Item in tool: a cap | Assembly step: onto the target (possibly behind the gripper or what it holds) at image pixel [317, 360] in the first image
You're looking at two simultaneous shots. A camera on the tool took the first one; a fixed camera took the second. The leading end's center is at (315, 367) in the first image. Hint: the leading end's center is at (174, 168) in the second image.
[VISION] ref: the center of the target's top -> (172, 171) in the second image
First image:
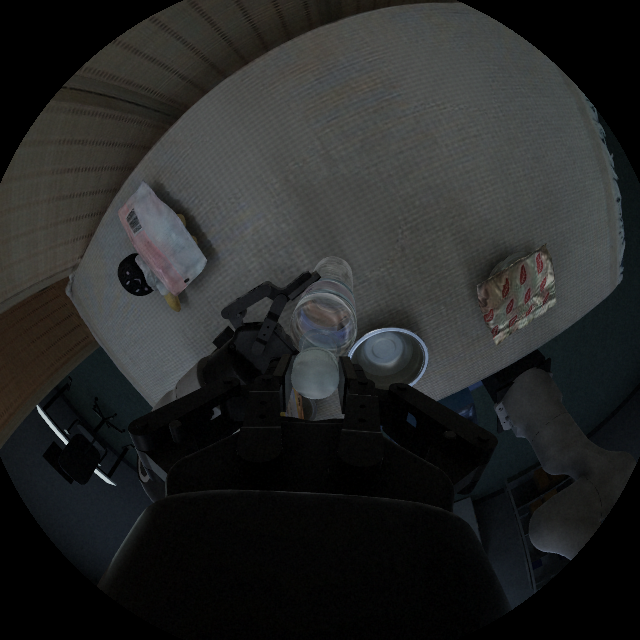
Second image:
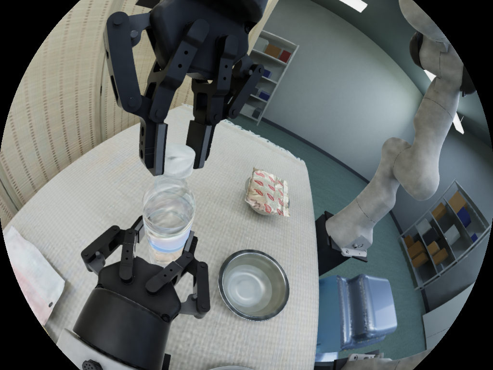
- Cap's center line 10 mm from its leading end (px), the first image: (315, 375)
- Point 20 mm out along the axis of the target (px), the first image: (313, 380)
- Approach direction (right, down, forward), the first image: [0.10, -0.45, 0.89]
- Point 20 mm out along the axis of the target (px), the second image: (176, 151)
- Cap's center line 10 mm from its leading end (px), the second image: (175, 157)
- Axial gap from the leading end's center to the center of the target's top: 5.2 mm
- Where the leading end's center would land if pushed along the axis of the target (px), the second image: (173, 173)
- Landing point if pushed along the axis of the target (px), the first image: (316, 363)

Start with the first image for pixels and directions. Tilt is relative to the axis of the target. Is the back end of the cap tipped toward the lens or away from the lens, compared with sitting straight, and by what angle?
Toward the lens, 10.1°

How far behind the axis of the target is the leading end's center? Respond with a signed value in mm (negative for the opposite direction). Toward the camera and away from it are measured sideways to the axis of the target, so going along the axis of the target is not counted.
2.1

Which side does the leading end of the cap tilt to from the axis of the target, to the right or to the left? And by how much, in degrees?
2.6 deg left

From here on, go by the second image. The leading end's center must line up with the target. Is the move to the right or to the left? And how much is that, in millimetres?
0.7 mm left
